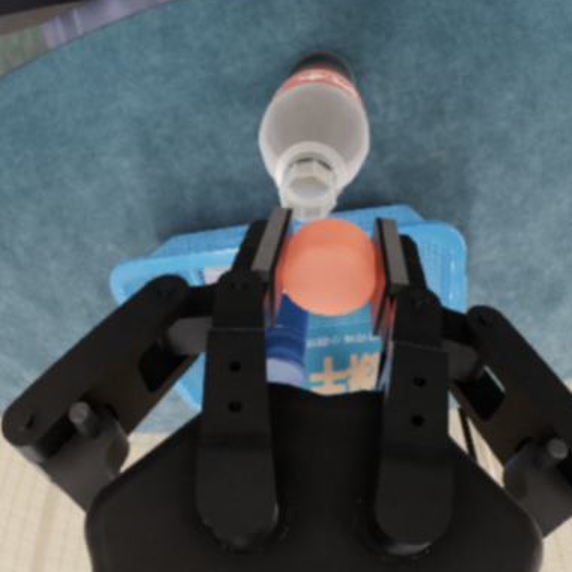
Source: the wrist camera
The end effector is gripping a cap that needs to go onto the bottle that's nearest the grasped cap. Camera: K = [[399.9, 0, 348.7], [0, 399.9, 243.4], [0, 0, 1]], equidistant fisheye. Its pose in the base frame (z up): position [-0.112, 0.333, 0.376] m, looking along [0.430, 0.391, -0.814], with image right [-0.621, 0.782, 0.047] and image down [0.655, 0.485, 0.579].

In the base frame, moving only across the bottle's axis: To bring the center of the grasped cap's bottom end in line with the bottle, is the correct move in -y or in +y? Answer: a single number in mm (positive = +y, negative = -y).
-8.7
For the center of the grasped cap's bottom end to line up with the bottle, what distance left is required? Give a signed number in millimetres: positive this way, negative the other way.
9.3
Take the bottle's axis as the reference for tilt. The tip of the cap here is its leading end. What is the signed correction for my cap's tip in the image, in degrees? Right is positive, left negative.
-4°
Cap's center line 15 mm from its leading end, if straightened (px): [331, 281]
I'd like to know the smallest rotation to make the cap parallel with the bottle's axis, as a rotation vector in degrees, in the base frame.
[-3, -2, 0]
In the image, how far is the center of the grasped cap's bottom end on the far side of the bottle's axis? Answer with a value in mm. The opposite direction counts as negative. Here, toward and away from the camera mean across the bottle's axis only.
1.8
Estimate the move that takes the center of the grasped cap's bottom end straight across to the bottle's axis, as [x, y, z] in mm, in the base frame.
[3.8, -8.7, 0.0]
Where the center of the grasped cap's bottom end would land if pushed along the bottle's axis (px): [330, 203]
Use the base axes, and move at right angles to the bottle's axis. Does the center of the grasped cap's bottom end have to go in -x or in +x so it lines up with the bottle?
+x
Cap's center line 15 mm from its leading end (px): [328, 281]
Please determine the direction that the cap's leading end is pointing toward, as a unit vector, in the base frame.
[-0.03, 0.05, -1.00]
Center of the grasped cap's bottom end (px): [331, 252]
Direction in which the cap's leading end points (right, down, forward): [0.02, -0.57, 0.82]
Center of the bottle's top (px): [307, 198]
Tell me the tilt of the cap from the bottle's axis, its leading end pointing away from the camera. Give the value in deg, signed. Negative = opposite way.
0
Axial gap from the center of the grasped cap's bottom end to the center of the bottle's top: 34.2 mm
